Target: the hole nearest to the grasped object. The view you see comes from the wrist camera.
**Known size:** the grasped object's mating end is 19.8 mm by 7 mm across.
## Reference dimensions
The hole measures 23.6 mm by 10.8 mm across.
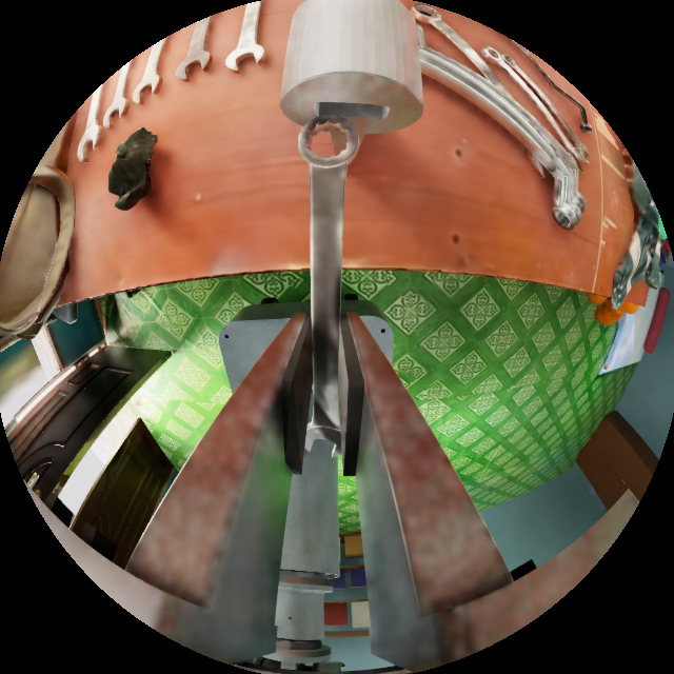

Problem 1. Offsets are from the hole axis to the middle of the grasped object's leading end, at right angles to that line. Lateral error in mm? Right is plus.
-7 mm
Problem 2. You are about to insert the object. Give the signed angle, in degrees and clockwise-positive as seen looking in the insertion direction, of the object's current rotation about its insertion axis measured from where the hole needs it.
-6°
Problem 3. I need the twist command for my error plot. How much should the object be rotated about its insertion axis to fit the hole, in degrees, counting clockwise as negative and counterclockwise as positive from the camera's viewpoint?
-6°
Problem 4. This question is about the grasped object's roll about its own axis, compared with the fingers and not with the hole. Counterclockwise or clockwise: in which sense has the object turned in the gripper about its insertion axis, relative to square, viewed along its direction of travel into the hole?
Counterclockwise
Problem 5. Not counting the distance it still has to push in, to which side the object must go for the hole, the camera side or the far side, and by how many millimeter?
To the camera side, 2 mm.
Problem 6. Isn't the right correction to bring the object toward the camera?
Yes
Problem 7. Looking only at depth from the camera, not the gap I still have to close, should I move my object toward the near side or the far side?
Toward the near side.
